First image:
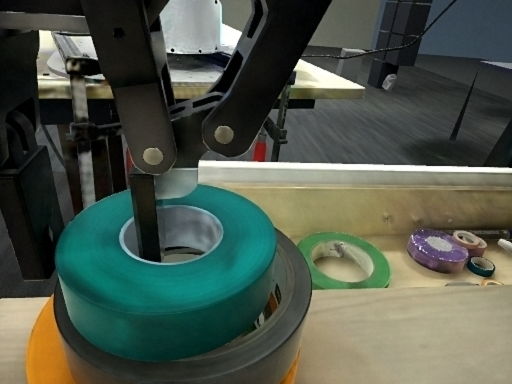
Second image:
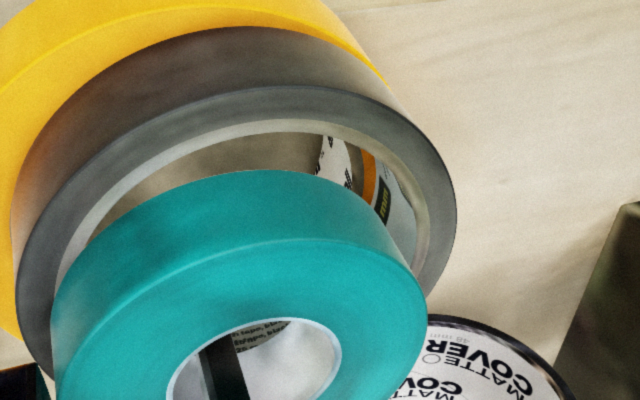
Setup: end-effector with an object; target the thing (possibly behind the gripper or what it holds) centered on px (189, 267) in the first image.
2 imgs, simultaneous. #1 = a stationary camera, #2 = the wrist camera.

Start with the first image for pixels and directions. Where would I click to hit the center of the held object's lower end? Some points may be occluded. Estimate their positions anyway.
(175, 274)

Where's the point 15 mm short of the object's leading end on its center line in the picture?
(173, 242)

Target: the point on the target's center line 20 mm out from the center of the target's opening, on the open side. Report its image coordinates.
(189, 225)

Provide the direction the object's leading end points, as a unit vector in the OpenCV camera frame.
[-0.07, 0.87, 0.49]

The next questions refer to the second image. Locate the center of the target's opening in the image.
(254, 280)

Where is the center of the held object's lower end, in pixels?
(232, 305)

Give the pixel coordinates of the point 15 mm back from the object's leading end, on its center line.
(250, 360)

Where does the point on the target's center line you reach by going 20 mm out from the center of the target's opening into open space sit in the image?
(283, 353)

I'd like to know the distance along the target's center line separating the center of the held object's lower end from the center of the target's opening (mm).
1.2 mm

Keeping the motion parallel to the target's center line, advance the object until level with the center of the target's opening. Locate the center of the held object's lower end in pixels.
(231, 301)

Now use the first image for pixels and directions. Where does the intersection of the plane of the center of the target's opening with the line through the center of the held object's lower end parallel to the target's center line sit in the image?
(175, 276)

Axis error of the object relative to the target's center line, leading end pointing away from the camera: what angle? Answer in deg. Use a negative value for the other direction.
0

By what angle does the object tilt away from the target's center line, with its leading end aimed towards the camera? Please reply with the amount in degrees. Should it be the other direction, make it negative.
0

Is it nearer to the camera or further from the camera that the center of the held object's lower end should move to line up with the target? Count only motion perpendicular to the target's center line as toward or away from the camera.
Further

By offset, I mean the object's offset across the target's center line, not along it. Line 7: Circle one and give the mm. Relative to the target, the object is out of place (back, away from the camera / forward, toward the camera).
Forward, toward the camera, 4.4 mm

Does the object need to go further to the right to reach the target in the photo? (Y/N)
Y

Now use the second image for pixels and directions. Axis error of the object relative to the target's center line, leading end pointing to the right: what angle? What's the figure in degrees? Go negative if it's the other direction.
1
